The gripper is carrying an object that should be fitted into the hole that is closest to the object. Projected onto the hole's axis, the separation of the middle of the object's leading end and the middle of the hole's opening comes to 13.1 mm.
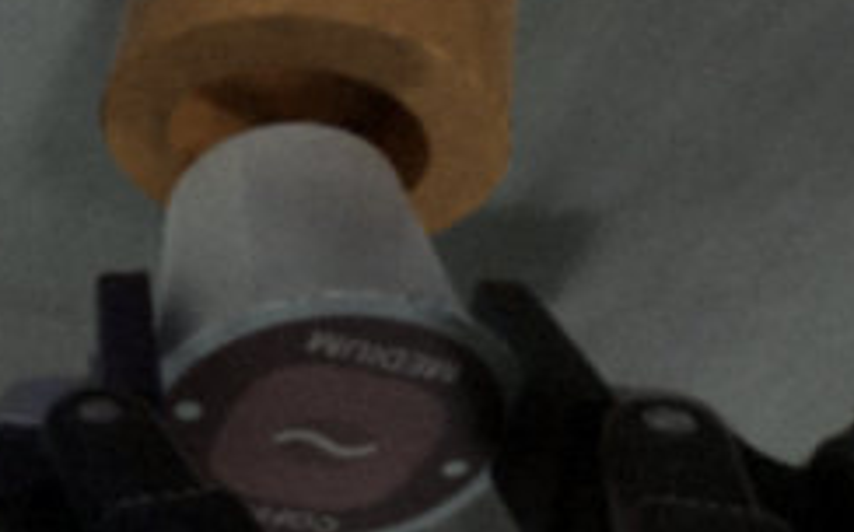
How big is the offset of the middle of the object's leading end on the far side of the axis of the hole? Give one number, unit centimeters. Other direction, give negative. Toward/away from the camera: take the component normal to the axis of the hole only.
-0.03
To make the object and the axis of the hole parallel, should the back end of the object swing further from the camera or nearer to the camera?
Further
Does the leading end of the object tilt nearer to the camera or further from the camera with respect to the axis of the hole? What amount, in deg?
Further, 18°
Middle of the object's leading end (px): [283, 216]
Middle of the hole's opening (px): [296, 149]
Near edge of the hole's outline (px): [308, 67]
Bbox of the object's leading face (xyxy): [165, 120, 403, 301]
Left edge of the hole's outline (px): [168, 133]
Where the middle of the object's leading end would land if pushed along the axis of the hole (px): [293, 148]
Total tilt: 22°
